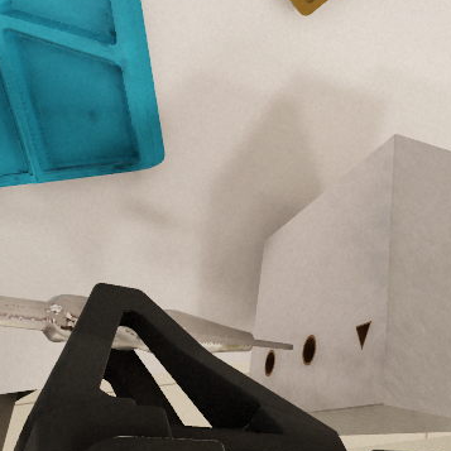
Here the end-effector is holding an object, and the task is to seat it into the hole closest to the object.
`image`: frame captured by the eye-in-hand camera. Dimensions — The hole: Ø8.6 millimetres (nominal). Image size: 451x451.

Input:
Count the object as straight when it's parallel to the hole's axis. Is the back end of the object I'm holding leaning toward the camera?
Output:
Yes.
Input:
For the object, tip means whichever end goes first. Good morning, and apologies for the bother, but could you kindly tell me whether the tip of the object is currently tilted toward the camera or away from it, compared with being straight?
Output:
Away
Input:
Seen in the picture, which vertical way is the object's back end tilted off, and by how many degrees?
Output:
Down, 4°
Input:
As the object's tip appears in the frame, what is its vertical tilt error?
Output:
Tip tilted up
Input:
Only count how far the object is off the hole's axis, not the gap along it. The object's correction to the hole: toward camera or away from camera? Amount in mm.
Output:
Toward camera, 4 mm.
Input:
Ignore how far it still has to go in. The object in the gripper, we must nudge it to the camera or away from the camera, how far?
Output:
To the camera, 4 mm.
